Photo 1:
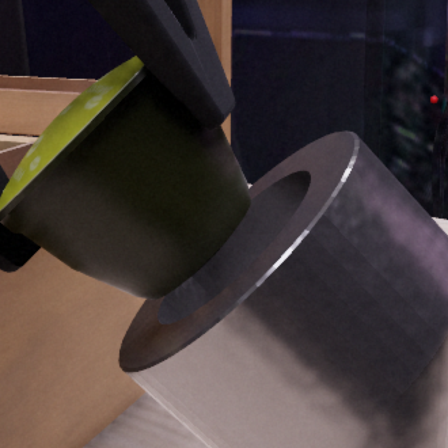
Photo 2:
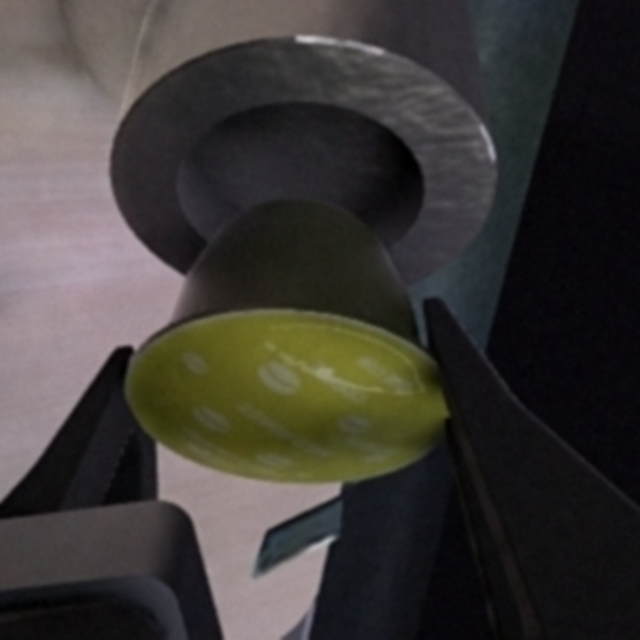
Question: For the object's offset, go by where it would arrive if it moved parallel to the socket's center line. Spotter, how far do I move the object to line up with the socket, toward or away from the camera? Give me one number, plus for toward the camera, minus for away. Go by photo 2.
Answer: +9 mm
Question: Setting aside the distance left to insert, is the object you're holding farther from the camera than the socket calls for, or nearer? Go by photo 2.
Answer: Farther
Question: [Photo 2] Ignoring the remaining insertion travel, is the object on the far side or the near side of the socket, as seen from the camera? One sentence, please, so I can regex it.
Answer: It is on the far side.
